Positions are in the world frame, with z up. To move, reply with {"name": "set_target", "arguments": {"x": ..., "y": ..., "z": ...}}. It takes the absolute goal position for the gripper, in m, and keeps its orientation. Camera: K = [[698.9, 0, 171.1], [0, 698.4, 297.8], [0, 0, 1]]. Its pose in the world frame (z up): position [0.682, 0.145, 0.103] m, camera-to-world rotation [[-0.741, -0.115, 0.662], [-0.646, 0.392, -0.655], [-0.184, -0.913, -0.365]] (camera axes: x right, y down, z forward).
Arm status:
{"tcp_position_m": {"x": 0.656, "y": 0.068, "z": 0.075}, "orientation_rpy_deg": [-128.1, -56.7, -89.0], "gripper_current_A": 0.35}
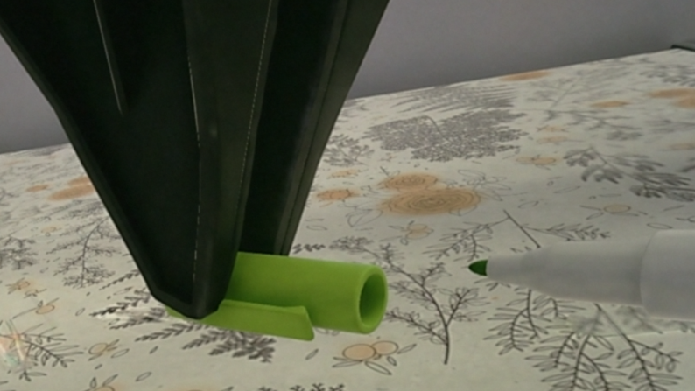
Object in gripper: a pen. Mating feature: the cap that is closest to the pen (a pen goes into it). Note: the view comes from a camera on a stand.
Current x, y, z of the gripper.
{"x": 0.656, "y": 0.068, "z": 0.075}
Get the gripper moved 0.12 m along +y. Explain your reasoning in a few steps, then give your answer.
Now at {"x": 0.656, "y": 0.068, "z": 0.075}
Move by {"x": 0.000, "y": 0.120, "z": 0.000}
x: 0.656 + 0.000 = 0.656
y: 0.068 + 0.120 = 0.188
z: 0.075 + 0.000 = 0.075
Answer: {"name": "set_target", "arguments": {"x": 0.656, "y": 0.188, "z": 0.075}}
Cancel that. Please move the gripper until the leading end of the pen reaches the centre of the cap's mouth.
{"name": "set_target", "arguments": {"x": 0.670, "y": 0.070, "z": 0.069}}
